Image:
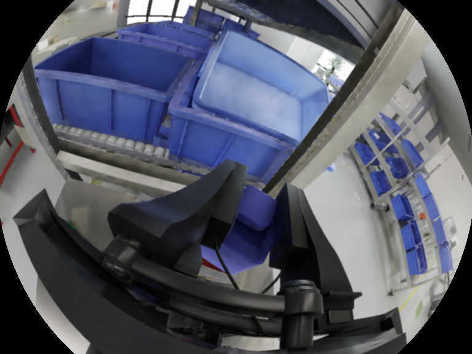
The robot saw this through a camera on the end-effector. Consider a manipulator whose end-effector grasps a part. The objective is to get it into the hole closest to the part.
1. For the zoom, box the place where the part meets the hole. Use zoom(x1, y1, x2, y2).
zoom(150, 170, 280, 300)
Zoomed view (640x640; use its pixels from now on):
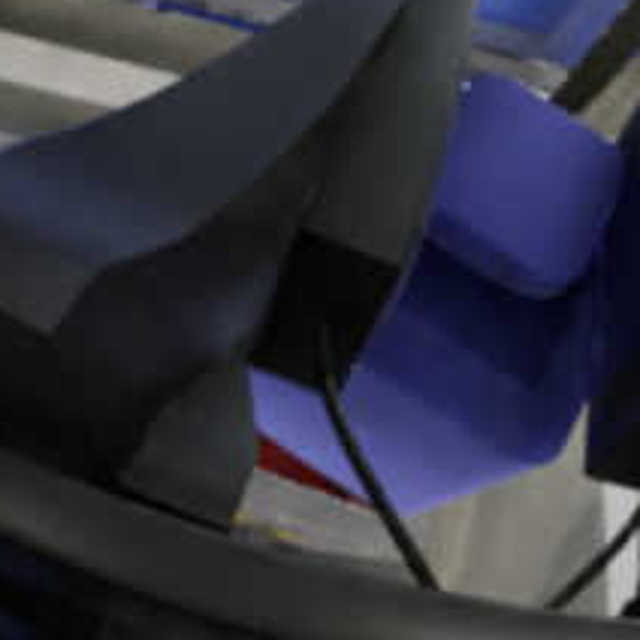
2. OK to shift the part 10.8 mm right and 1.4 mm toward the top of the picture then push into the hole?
No. Tilt the part's rear end 3 deg right and 4 deg toward the bottom of the picture, pivoting on its leading end. Turn it 14 deg counterclockwise, as seen from its rear end. Then make that move, and slide it straight in.
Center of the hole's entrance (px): [345, 415]
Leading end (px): [364, 377]
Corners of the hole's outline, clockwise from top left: [293, 310], [446, 372], [400, 520], [233, 458]
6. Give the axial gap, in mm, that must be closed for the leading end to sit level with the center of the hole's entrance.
Unclear from this far: about 57 to 81 mm. A closer look would settle it.
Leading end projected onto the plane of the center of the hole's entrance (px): [305, 417]
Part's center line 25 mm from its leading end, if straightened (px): [400, 350]
